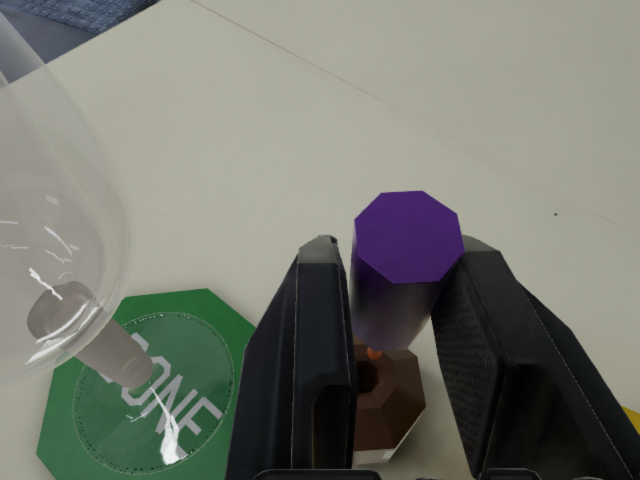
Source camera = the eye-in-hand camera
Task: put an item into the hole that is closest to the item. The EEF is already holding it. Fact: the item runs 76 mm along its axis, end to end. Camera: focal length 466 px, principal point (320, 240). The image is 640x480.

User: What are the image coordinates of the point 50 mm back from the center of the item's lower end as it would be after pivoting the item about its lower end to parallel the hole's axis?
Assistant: (387, 278)
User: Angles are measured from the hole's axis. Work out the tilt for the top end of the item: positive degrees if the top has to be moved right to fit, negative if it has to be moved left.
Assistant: -2°
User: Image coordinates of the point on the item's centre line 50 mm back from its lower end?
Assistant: (391, 292)
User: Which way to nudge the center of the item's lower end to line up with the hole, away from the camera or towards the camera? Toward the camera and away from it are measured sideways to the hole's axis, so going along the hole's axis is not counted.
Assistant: Towards
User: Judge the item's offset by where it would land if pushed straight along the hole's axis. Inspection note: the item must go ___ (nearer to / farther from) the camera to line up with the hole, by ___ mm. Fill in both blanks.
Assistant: Nearer to, 2.2 mm
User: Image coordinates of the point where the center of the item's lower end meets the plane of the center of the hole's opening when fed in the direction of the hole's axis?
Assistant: (371, 370)
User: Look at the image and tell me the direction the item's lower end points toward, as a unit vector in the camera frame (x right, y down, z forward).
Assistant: [0.02, 0.48, 0.88]
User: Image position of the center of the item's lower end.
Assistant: (374, 353)
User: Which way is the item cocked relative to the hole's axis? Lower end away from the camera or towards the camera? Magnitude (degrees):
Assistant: Away, 4 degrees
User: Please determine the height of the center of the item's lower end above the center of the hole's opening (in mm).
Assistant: 17.6 mm
